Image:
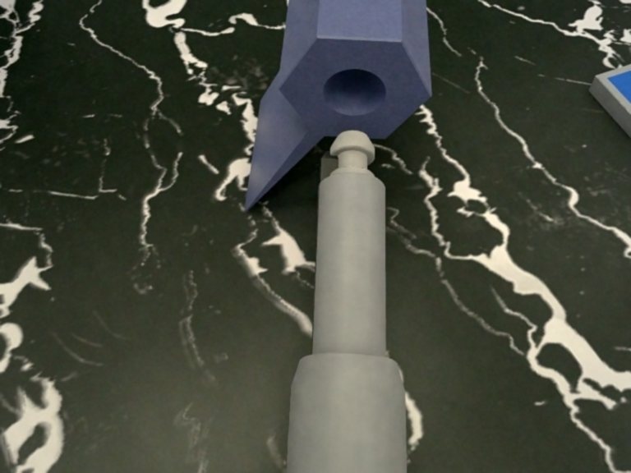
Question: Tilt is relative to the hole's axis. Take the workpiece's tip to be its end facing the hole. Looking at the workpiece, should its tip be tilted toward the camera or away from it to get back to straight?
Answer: away
